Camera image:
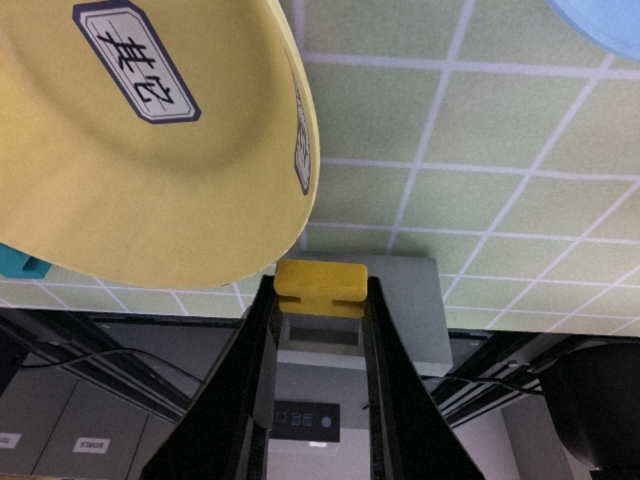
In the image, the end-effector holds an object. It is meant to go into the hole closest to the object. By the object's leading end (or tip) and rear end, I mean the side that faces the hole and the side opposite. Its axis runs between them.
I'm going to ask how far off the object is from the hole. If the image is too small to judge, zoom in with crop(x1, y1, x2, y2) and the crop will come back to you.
crop(240, 230, 400, 390)
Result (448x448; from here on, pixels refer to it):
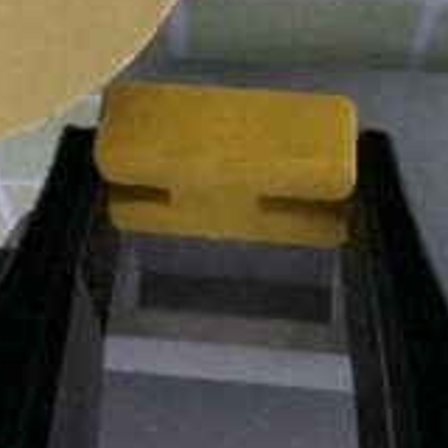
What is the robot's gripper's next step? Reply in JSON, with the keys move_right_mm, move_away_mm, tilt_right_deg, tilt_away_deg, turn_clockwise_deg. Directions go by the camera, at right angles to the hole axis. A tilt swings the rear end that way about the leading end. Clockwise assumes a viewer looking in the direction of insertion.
{"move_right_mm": -0.5, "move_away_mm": -1.8, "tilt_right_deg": 0, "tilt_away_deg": -1, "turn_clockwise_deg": -1}
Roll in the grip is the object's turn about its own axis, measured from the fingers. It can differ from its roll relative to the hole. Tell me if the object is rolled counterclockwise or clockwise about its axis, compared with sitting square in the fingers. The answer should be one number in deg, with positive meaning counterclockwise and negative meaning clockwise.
-4
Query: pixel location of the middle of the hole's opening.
x=231, y=279
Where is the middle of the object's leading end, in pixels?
x=230, y=206
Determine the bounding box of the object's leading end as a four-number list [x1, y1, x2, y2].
[113, 165, 343, 249]
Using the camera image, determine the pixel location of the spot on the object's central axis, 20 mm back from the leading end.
x=225, y=131
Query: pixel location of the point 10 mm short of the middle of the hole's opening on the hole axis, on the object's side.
x=229, y=254
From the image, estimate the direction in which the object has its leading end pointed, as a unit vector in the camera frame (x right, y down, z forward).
[0.03, 0.64, 0.76]
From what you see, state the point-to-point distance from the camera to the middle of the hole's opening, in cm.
15.3 cm
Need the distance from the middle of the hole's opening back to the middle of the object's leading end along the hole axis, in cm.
2.23 cm
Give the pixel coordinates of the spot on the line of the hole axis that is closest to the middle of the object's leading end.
x=227, y=217
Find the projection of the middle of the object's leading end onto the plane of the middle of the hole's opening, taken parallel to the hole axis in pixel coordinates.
x=233, y=269
